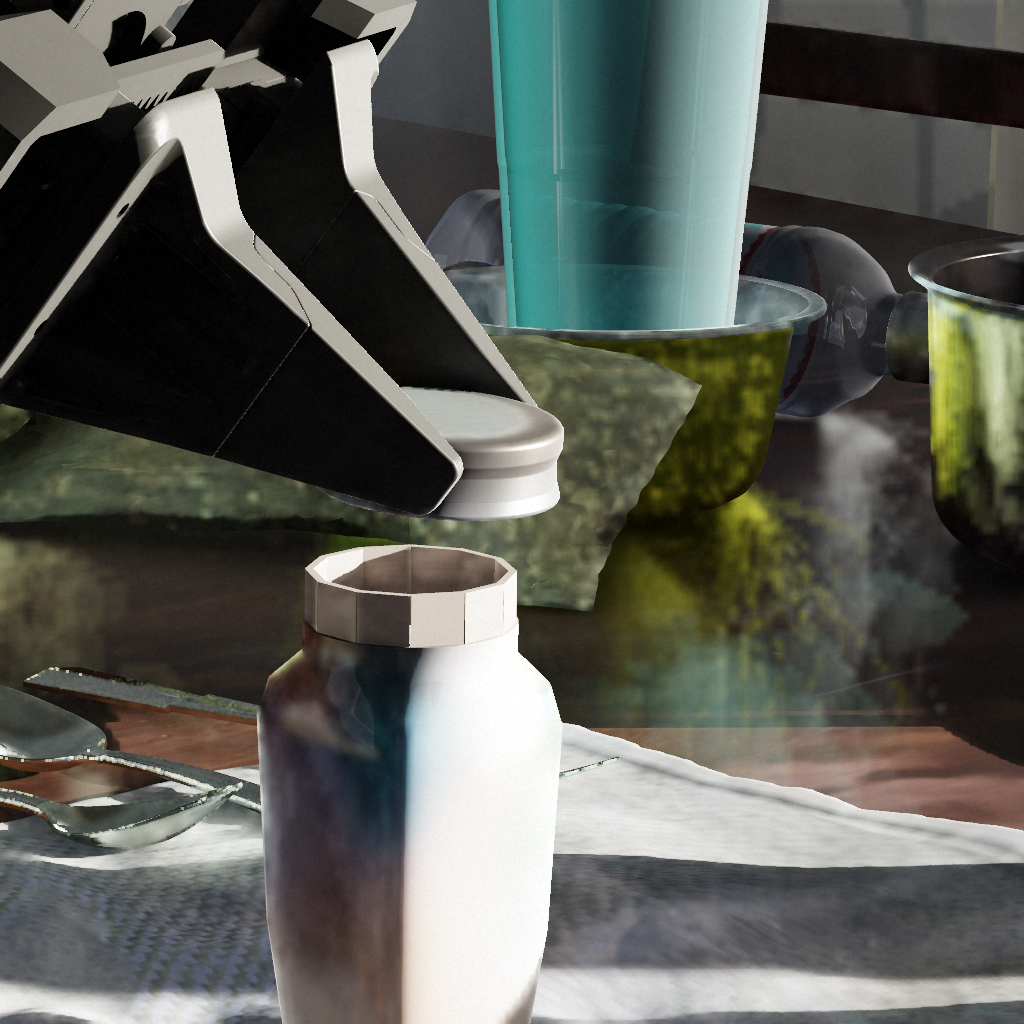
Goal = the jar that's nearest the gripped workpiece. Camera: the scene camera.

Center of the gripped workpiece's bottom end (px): (435, 488)
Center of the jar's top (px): (411, 569)
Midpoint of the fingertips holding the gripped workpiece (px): (486, 467)
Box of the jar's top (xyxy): [307, 544, 514, 595]
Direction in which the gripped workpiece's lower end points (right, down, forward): [-0.09, 0.96, 0.25]
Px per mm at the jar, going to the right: 5.9
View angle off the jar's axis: 76 degrees
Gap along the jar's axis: 14.8 mm
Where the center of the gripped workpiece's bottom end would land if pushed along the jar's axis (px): (434, 573)
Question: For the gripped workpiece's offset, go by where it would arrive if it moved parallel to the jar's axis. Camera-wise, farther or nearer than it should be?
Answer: Nearer
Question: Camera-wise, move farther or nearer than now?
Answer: Farther
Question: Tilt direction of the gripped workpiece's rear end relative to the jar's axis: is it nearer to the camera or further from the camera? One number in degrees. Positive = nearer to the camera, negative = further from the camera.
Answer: 2
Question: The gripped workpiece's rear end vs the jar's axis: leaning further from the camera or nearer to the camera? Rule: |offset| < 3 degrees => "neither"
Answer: neither
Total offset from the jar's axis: 4.6 mm
